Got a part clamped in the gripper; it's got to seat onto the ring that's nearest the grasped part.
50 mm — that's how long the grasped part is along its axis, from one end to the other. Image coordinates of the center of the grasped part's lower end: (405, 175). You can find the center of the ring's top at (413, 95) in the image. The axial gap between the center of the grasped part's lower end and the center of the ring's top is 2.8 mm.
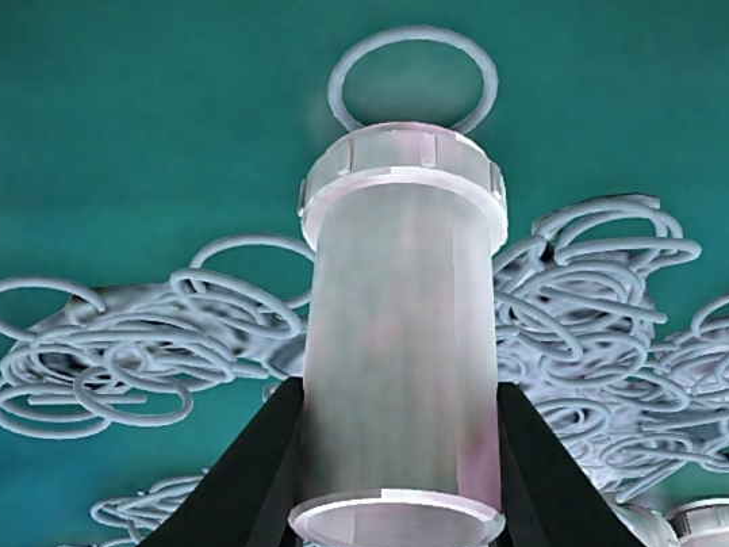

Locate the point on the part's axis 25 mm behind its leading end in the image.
(401, 325)
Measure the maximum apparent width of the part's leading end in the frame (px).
175
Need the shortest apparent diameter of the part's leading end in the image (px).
106
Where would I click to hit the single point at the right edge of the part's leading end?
(493, 174)
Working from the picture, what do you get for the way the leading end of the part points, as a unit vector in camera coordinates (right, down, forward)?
[0.02, -0.76, 0.65]
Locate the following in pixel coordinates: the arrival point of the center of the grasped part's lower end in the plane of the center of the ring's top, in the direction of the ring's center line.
(404, 161)
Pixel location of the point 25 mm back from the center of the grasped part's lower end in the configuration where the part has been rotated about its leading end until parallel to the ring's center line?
(417, 322)
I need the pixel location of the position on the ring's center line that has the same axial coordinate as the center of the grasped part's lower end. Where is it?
(414, 109)
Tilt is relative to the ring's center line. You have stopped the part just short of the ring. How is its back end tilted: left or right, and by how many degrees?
Left, 5°
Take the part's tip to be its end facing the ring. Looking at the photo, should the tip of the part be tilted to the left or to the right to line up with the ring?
To the left.
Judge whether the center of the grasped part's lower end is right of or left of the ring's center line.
Left
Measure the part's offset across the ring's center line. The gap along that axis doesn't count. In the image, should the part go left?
No
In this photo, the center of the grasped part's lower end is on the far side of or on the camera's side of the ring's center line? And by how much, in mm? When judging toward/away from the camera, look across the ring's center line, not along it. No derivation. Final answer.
14 mm to the far side
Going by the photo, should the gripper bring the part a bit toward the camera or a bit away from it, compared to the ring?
A bit toward the camera, 14 mm.
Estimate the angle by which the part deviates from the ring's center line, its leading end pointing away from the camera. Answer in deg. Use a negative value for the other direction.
-1
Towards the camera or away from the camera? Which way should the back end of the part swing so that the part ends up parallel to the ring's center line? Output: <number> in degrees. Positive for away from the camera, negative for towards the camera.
-1
